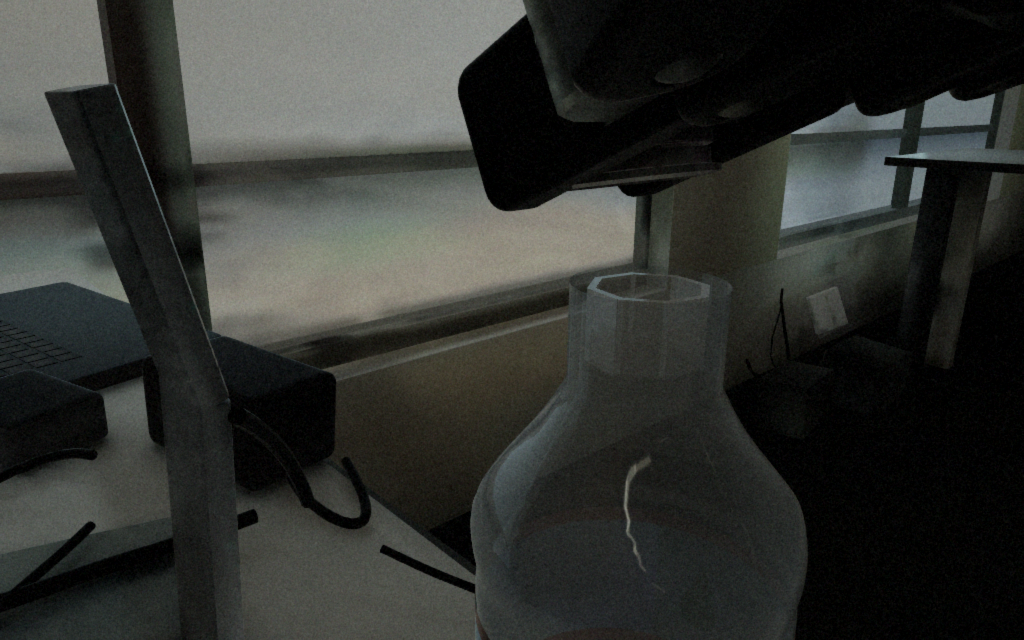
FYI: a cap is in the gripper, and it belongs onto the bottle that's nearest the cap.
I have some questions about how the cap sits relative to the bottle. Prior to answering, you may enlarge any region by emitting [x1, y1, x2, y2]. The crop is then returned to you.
[460, 110, 810, 460]
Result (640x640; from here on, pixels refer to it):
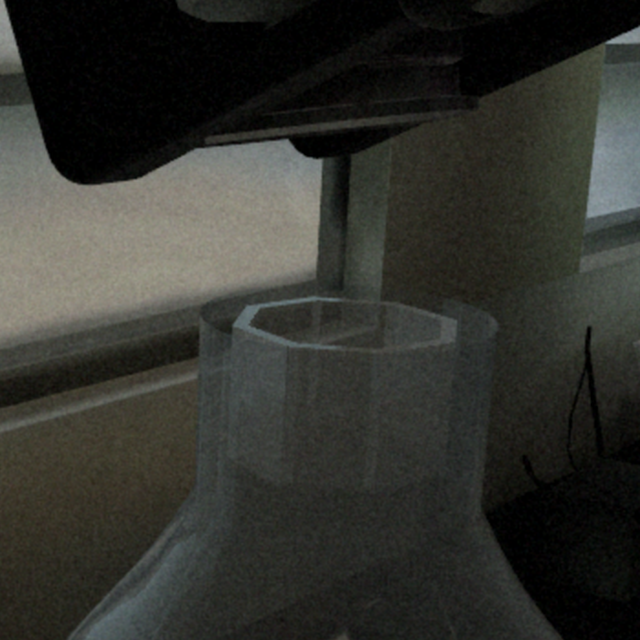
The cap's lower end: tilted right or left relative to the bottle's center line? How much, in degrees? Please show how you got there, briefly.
Lower end at [306, 135]
10 mm back along its center line: [295, 10]
If it were straight, that would be at [312, 8]
The difference has a component of 16.9 px left
At about 12.56 px/mm, that's 16.9 / 12.56 = 1.3 mm
Its back end leans asin(1.3 / 10) = 7° that way, so its lower end points right
=> 7° right
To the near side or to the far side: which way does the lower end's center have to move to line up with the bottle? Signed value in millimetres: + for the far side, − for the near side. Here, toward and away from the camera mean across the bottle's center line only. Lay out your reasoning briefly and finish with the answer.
Lower end at [306, 135], bottle at [345, 323]
Gap along the axis ≈ 18.5 mm
Pushed straight on, it lands at [294, 351]
Its miss has a component of 31.2 px to the near side
Scale that way ≈ 2.77 px/mm
Offset = 31.2 / 2.77 = 11.3 mm
=> 11.3
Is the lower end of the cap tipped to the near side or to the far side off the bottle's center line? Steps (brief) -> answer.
If it were straight, the cap would be seen about 84° from end-on
It's seen about 91° from end-on
Its back end leans 91 - 84 = 7° to the far side, so its lower end points to the near side
=> Near side
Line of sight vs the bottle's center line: 76°
